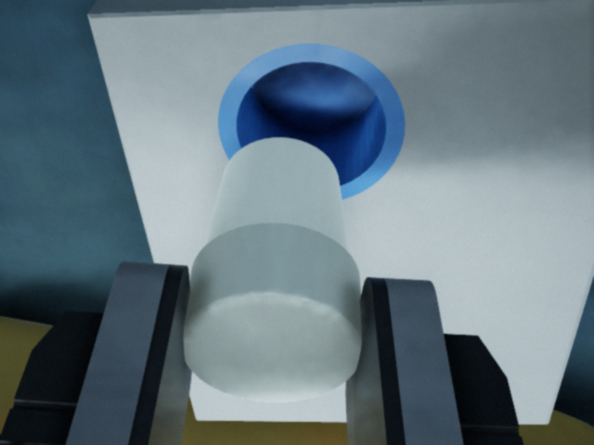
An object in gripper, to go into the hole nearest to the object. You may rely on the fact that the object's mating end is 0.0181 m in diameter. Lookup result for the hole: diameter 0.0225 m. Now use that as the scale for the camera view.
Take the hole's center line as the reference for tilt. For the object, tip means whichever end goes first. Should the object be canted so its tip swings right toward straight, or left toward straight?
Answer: Right
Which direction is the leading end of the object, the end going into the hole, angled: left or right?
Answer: left
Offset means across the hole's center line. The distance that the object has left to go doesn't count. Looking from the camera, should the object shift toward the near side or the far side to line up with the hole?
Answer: Near side
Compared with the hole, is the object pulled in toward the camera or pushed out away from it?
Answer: Pushed out
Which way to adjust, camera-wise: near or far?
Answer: Near.
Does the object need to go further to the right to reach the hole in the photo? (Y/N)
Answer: Y
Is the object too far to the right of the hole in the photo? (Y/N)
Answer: N
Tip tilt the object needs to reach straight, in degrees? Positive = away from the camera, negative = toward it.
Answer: +3.8°
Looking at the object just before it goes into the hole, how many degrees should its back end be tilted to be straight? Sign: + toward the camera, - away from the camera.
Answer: +3.8°
